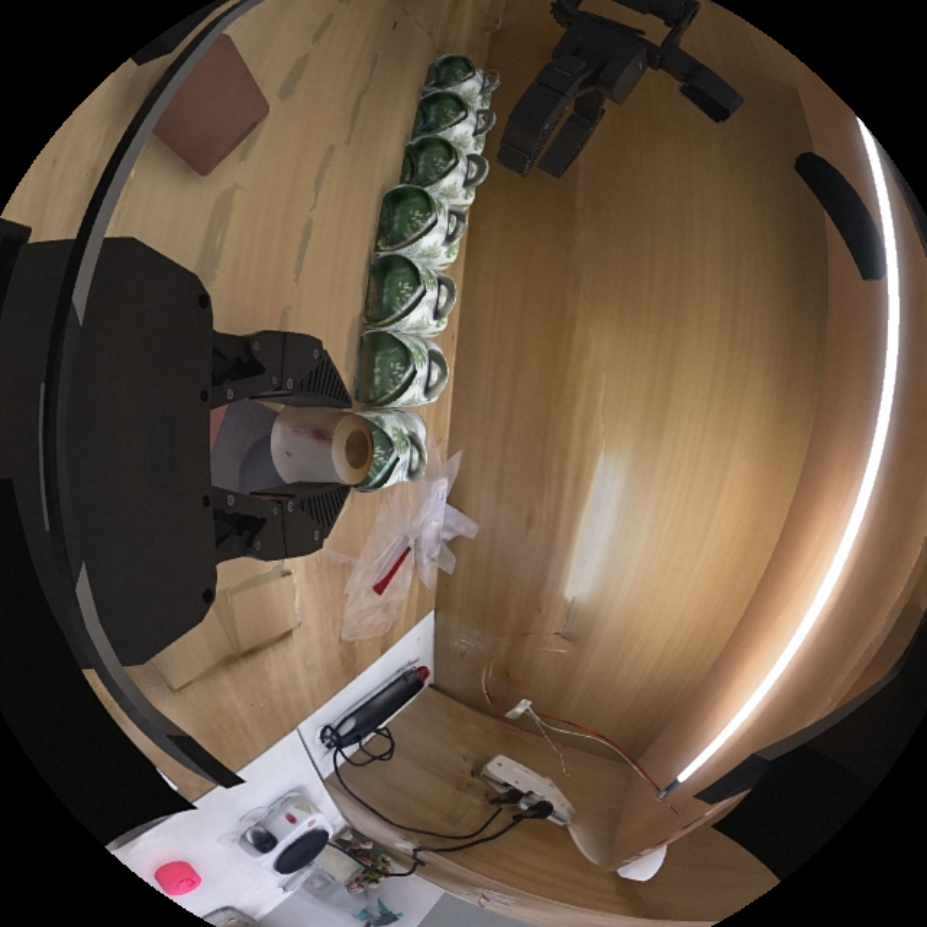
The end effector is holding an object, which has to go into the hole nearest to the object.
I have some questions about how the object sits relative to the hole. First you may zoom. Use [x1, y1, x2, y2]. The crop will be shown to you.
[160, 320, 430, 590]
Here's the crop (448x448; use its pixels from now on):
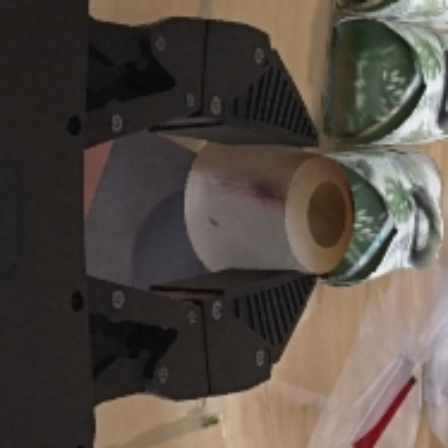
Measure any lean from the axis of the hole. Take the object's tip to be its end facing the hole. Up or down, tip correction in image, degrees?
Up 13°
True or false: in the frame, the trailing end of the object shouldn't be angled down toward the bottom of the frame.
False
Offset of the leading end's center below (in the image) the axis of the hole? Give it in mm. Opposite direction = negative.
-25
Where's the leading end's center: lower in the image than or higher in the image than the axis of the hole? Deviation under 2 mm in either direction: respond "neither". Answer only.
Higher
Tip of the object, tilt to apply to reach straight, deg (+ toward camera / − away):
-4°
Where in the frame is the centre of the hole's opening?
[190, 257]
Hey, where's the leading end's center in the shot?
[235, 204]
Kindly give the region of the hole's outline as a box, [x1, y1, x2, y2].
[130, 187, 243, 324]
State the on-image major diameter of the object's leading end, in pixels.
146
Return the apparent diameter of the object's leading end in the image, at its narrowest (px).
99
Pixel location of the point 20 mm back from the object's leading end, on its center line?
[275, 204]
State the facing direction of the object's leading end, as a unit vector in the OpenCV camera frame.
[-0.94, -0.03, 0.33]
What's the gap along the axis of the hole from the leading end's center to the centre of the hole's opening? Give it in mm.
21 mm
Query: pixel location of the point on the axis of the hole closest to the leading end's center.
[220, 271]
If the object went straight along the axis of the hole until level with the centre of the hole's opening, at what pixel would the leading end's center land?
[204, 194]
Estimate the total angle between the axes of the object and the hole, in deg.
14
